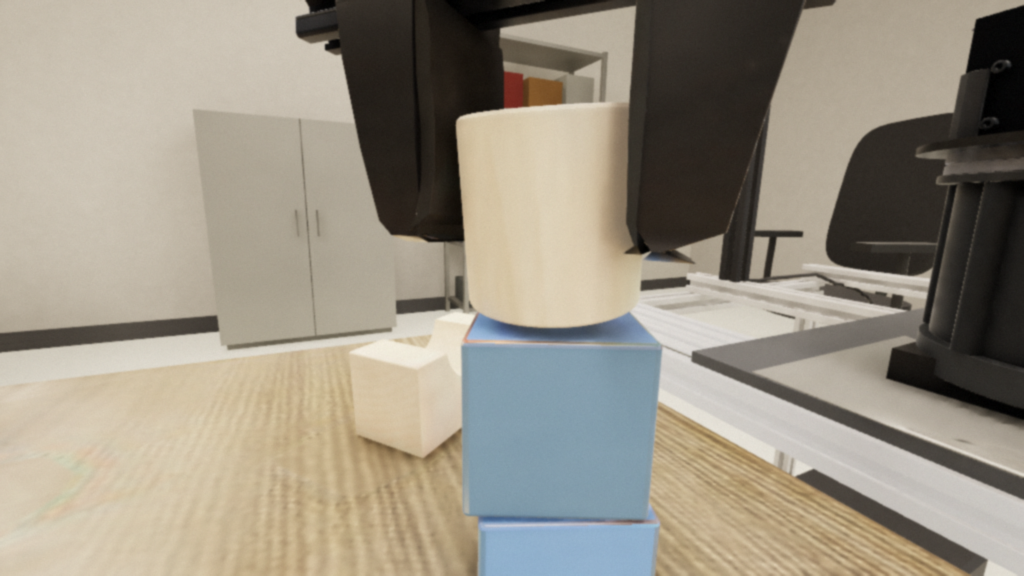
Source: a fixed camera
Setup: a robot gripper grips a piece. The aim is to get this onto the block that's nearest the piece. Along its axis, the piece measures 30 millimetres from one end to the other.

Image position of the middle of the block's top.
(555, 316)
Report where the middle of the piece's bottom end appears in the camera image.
(552, 295)
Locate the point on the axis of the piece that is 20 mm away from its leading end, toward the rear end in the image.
(551, 178)
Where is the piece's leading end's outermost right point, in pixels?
(638, 294)
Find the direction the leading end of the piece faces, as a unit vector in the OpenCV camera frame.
[0.04, 0.95, 0.32]
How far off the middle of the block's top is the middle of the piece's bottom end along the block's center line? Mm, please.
4 mm
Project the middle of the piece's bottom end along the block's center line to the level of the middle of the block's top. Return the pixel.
(552, 317)
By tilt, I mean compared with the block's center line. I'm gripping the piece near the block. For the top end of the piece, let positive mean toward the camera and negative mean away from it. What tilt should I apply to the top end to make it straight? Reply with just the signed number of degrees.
-8
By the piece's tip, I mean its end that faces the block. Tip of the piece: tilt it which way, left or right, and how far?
3° to the left
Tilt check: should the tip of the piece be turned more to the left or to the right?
left
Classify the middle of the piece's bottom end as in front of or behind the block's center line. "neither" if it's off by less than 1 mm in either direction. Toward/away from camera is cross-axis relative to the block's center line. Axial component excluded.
neither
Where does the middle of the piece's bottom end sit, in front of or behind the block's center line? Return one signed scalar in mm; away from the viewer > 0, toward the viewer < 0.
0
